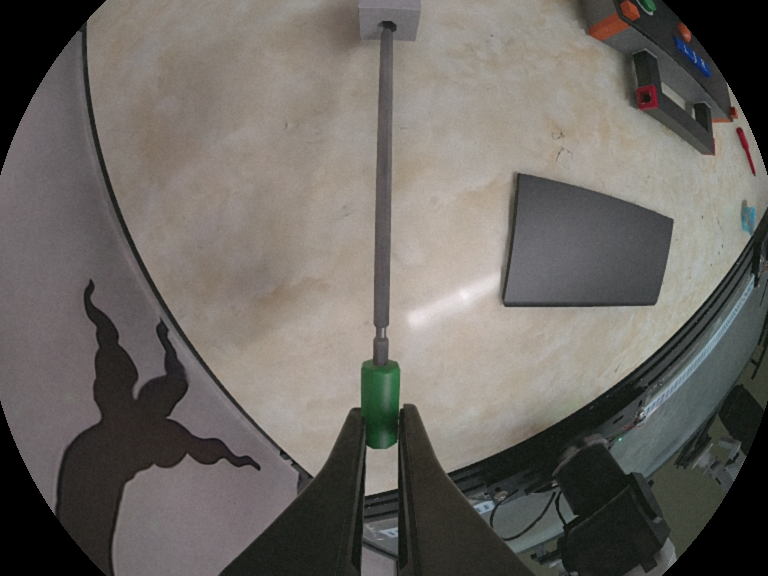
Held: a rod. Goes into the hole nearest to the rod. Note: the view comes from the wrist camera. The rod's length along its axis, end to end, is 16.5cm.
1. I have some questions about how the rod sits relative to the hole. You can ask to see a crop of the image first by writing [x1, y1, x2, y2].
[330, 0, 430, 100]
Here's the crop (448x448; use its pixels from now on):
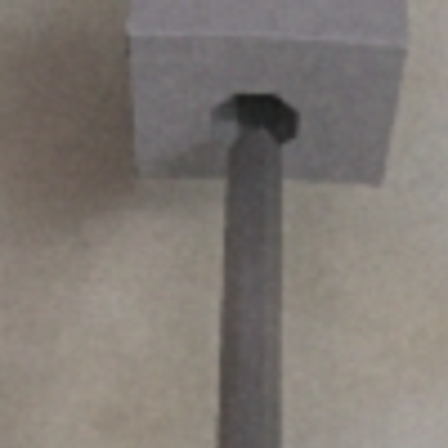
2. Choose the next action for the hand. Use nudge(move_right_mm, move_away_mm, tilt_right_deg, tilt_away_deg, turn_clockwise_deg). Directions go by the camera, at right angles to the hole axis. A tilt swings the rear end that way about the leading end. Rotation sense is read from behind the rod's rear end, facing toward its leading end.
nudge(-0.1, 1.8, 0, 1, 0)
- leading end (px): (255, 132)
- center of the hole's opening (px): (254, 123)
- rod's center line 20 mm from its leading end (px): (252, 268)
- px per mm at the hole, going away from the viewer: 6.8
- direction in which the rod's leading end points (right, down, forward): [0.02, -1.00, -0.08]
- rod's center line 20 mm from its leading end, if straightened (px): (251, 270)
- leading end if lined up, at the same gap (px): (253, 144)
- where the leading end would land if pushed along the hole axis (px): (255, 110)
